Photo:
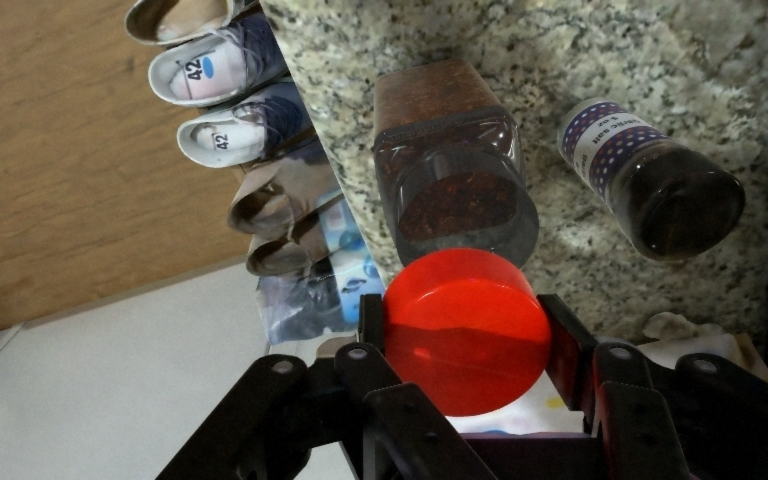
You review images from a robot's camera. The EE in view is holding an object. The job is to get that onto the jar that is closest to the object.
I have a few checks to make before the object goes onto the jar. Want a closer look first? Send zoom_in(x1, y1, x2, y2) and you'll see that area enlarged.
zoom_in(250, 140, 590, 480)
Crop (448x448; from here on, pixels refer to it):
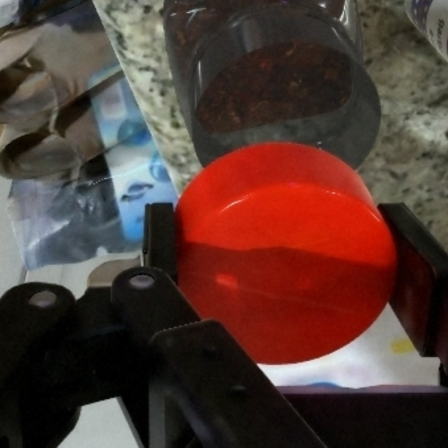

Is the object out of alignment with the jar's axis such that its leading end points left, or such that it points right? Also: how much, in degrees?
2° left

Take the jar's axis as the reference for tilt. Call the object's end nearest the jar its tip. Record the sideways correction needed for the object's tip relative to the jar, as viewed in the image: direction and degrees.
Right, 2°

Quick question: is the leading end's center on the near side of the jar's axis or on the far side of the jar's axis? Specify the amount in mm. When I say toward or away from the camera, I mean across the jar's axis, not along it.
24 mm to the far side

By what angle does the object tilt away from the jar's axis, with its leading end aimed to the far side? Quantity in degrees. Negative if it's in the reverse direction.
6

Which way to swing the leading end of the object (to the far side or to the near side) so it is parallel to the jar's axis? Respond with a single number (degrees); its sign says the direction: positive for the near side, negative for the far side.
6

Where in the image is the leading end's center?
(271, 231)

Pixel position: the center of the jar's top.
(286, 129)

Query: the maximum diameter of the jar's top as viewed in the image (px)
192

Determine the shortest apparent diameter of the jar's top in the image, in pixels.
156

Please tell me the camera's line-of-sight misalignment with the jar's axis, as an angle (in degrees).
34

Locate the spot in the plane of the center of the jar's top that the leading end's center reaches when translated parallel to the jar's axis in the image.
(265, 205)
